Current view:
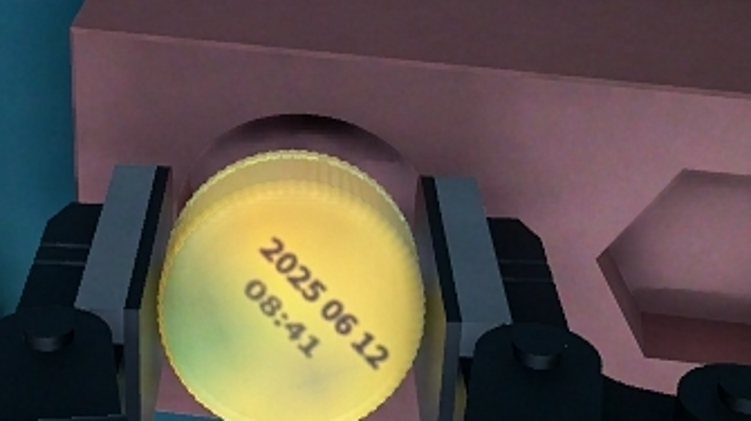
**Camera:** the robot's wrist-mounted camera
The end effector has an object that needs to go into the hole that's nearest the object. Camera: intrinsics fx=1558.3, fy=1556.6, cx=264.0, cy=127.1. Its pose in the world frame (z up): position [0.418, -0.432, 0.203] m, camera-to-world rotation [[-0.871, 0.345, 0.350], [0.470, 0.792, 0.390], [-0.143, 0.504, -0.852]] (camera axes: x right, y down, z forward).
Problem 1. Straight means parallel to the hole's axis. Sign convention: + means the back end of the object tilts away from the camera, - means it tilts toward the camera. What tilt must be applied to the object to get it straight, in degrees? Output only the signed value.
+21
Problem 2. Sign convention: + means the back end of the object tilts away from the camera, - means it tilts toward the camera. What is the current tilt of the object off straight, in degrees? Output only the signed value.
-21
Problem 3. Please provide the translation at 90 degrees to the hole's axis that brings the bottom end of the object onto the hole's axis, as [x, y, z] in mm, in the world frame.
[2.2, 3.7, 0.0]
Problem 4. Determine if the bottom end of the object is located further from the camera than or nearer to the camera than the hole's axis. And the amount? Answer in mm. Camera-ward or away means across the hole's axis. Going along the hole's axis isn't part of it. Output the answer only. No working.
4 mm nearer
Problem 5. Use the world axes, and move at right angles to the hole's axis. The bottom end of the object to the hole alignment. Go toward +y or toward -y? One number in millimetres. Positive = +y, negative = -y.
4
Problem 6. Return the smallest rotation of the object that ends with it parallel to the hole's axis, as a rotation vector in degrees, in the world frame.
[-15, 16, 0]
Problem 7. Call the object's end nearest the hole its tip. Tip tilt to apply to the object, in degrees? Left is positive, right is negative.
-3°
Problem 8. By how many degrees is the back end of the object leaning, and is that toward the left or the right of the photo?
3°, toward the right.
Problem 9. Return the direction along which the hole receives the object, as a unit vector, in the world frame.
[0.00, 0.00, -1.00]
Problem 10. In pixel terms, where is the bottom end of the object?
[291, 273]
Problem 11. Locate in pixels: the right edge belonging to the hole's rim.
[434, 255]
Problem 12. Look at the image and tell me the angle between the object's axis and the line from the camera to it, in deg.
16
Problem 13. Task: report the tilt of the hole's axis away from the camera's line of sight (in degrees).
35
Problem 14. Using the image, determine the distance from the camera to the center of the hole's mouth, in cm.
20.6 cm
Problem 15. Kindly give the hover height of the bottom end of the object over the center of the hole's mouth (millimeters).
16
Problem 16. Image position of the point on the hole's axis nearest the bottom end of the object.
[289, 301]
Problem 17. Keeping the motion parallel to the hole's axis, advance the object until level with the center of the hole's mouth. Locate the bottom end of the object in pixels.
[307, 200]
